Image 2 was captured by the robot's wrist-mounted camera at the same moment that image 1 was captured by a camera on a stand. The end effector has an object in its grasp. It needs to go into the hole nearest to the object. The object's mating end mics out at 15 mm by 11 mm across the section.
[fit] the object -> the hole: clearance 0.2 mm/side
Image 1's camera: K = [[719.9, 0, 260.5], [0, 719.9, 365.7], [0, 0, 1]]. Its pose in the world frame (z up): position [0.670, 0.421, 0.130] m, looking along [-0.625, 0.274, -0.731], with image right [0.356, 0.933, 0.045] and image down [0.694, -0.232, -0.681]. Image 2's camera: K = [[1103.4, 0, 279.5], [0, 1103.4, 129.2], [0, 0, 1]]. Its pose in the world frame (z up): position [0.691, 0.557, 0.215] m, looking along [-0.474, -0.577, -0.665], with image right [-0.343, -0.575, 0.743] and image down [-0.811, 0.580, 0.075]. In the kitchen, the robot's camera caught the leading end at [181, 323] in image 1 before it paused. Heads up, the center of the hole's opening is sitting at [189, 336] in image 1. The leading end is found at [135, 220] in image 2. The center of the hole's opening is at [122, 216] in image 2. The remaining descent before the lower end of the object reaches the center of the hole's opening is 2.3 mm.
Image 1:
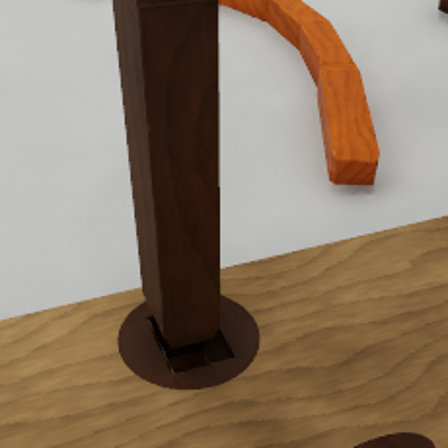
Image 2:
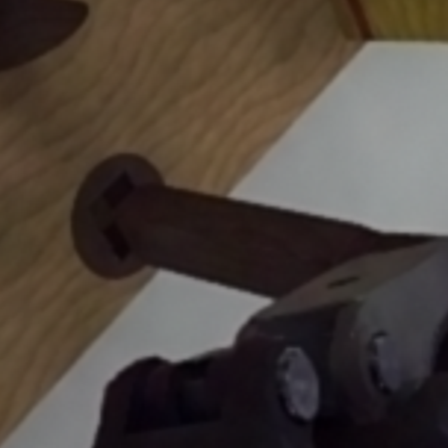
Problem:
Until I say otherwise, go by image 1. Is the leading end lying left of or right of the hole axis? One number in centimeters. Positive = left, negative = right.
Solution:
0.14

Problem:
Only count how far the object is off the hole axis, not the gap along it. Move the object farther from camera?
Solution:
No

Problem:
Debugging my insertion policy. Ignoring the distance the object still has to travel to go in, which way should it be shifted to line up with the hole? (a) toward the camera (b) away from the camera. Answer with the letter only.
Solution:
a

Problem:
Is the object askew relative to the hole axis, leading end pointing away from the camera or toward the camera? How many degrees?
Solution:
2° toward

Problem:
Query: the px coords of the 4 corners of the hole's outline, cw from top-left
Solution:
[148, 318], [204, 304], [231, 356], [172, 372]

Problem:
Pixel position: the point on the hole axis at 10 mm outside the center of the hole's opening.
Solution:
[187, 298]

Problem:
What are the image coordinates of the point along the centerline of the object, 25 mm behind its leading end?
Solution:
[175, 215]

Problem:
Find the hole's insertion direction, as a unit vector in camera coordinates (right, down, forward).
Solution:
[-0.04, 0.68, 0.73]

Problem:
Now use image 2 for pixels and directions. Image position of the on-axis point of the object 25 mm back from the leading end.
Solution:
[216, 239]

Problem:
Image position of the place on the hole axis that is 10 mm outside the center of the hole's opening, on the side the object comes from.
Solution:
[152, 222]

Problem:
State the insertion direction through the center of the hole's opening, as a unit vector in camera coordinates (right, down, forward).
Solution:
[-0.74, -0.07, 0.67]

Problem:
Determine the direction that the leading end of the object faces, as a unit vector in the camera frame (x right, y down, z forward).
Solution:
[-0.75, -0.10, 0.65]

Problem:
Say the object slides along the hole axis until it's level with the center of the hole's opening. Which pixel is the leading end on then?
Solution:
[128, 219]

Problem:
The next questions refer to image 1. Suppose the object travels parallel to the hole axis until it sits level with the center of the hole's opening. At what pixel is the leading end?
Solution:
[181, 332]

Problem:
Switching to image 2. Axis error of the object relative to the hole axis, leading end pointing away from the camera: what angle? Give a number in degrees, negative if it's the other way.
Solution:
-1

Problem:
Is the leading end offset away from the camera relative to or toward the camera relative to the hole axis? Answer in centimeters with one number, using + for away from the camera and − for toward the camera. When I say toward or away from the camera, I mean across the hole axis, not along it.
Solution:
0.19

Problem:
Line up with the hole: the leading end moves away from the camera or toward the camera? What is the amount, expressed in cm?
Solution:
0.19 cm toward
